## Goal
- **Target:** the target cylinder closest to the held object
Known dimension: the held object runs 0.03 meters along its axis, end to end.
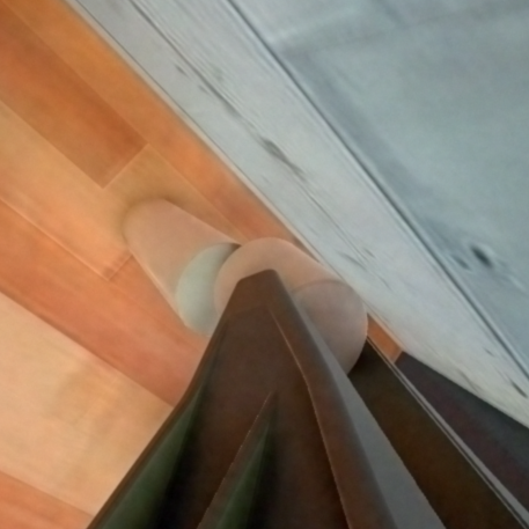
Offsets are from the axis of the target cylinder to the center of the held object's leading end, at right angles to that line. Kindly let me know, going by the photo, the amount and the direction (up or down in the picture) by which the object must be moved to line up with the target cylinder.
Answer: Down, 5.1 mm
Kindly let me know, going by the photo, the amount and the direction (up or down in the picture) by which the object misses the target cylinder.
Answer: Up, 5.1 mm
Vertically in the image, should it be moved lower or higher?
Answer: Lower
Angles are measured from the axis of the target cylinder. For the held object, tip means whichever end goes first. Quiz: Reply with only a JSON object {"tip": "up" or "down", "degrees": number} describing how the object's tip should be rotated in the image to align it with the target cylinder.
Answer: {"tip": "down", "degrees": 5}
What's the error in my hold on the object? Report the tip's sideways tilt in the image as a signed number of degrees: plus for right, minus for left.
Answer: 4°
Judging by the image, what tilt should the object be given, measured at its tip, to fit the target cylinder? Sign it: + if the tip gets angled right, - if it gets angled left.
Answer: -4°
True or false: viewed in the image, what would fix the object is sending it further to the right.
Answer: False
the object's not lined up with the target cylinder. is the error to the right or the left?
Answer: to the right
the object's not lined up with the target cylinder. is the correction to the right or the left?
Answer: to the left
